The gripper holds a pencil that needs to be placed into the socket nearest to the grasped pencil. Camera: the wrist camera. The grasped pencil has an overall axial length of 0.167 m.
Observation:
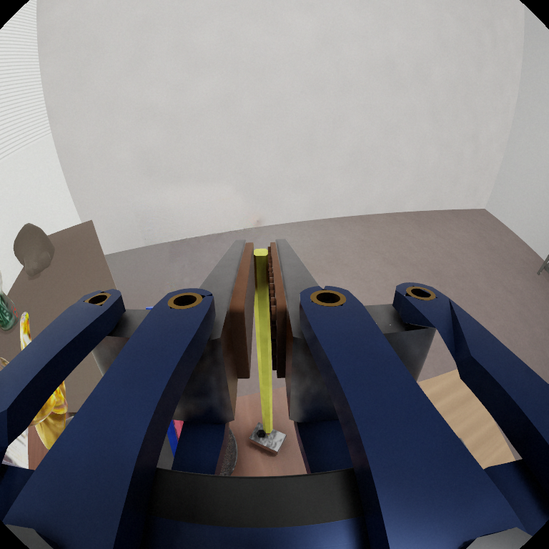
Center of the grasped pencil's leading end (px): (268, 435)
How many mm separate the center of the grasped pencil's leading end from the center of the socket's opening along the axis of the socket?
Hard to tell when looking along the axis: about 0 to 24 mm. A look from the side would settle it.
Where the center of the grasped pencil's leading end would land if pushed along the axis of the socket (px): (268, 436)
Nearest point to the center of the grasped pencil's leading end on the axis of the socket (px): (260, 432)
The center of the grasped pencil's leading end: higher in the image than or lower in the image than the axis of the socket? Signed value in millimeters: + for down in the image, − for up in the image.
2.1
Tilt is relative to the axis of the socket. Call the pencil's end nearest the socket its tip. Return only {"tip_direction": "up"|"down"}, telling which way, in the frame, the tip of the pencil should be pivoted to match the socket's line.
{"tip_direction": "up"}
